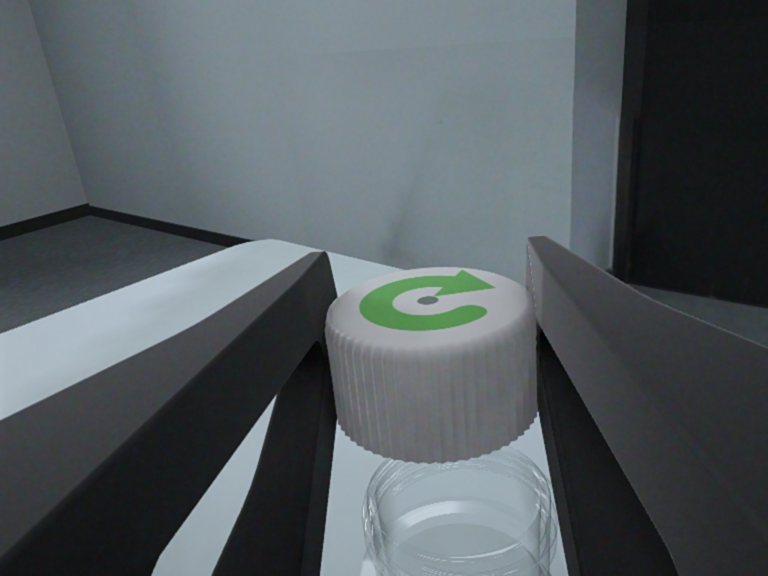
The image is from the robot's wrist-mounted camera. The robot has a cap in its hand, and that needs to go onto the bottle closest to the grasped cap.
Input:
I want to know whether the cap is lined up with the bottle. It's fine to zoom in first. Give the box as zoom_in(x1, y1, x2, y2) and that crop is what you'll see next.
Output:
zoom_in(200, 176, 600, 576)
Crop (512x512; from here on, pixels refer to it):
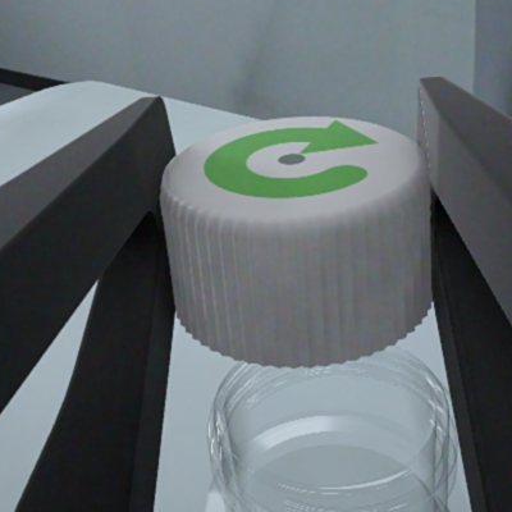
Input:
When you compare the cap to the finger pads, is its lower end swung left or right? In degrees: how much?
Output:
1° left
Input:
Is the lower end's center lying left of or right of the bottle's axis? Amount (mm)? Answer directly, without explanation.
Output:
2.2 mm left
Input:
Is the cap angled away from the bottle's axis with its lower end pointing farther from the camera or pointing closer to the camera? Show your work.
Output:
If it were straight, the cap would be seen about 56° from end-on
It's seen about 58° from end-on
Its upper end leans 58 - 56 = 2° farther from the camera, so its lower end points closer to the camera
=> Closer
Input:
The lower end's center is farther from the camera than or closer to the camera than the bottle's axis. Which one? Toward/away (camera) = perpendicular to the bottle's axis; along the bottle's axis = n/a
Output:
Farther
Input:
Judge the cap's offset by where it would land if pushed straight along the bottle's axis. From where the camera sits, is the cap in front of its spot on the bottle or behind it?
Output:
behind
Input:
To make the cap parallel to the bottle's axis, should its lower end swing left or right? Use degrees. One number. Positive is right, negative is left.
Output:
0
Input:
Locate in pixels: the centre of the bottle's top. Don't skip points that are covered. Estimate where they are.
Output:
x=328, y=400
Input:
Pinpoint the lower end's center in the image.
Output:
x=301, y=286
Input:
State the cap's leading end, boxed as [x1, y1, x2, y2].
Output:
[174, 226, 434, 368]
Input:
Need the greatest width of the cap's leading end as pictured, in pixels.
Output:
260
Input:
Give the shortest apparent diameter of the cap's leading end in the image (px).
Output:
142
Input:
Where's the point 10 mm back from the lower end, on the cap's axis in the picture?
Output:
x=296, y=213
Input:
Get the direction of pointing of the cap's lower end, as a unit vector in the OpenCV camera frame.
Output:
[0.10, 0.93, 0.36]
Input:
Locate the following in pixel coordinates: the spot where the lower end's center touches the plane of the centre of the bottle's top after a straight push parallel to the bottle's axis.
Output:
x=306, y=353
